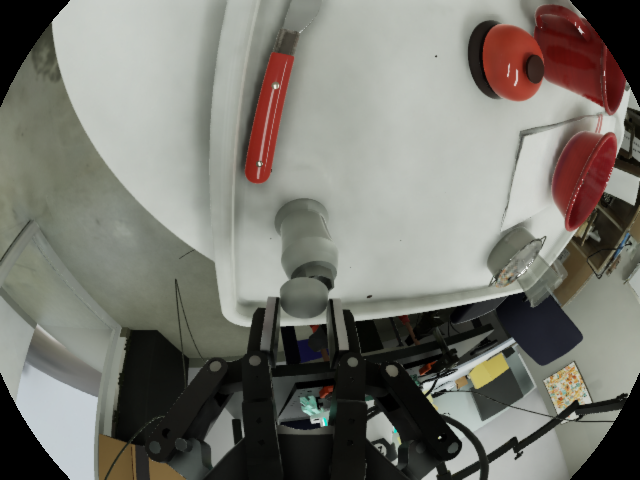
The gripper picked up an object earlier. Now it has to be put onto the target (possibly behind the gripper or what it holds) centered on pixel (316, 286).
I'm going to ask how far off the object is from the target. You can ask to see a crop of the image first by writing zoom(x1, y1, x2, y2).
zoom(260, 250, 360, 350)
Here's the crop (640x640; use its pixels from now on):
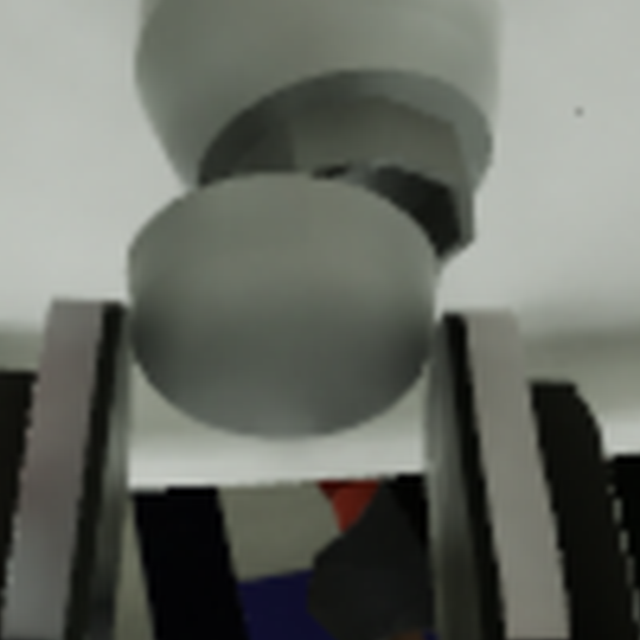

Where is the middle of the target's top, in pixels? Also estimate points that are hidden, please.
(361, 235)

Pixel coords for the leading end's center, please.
(282, 282)

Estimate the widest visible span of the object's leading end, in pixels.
313

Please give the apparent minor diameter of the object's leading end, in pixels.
201

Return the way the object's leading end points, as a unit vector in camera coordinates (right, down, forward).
[-0.04, -0.60, 0.80]

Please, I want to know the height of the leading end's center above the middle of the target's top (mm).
3

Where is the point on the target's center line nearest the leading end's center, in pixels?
(367, 261)

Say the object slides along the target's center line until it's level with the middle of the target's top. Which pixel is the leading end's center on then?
(277, 256)

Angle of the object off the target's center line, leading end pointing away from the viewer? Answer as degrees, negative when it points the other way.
6

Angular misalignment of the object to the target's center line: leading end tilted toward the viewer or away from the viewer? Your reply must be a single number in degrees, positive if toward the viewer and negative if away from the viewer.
-6

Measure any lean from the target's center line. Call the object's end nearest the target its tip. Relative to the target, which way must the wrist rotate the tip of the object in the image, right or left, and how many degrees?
Left, 8 degrees

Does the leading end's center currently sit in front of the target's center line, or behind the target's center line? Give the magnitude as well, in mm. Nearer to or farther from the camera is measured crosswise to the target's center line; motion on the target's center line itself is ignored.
1 mm behind
